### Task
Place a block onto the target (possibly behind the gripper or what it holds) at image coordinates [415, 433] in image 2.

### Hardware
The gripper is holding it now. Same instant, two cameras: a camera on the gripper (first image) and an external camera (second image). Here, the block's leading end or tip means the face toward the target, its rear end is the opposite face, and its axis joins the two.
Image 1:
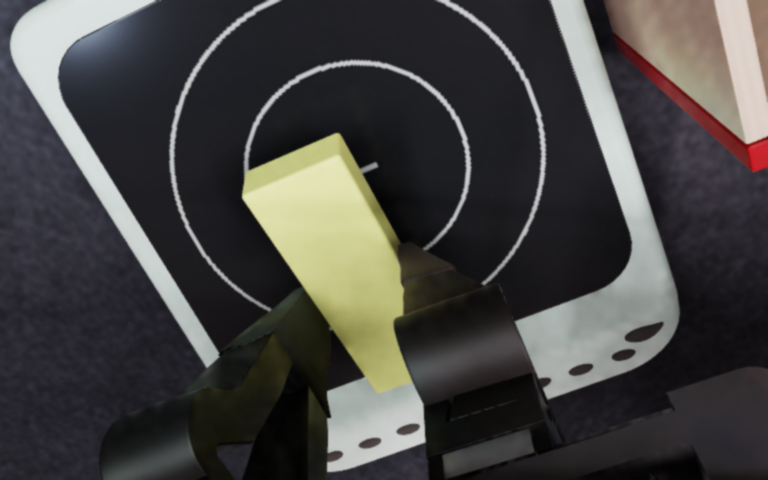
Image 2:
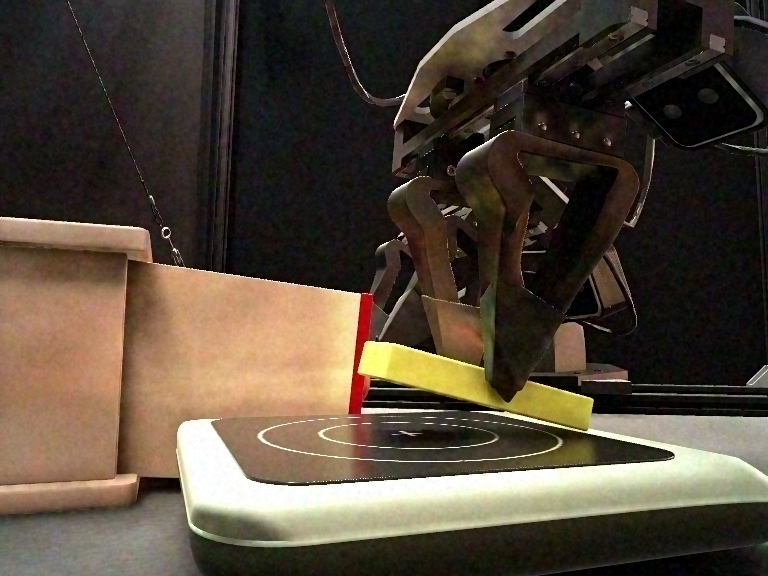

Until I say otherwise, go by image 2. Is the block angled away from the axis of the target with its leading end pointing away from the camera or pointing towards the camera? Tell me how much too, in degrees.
5° towards
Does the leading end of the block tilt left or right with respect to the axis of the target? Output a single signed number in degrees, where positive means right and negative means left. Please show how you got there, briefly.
Leading end at x=472, y=403
10 mm back along its center line: x=479, y=374
If it were straight, that would be at x=472, y=373
The difference has a component of 6.5 px right
At about 2.91 px/mm, that's 6.5 / 2.91 = 2.2 mm
Its rear end leans asin(2.2 / 10) = 13° that way, so its leading end points left
Answer: -13
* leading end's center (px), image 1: x=359, y=262
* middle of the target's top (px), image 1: x=361, y=181
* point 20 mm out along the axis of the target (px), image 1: x=358, y=208
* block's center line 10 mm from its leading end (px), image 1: x=360, y=286
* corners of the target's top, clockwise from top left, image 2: x=185, y=417, x=496, y=408, x=750, y=456, x=213, y=494
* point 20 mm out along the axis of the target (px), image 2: x=415, y=374
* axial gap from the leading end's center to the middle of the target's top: 10.7 mm
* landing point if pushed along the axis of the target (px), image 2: x=473, y=434
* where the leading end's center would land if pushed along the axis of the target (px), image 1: x=360, y=246
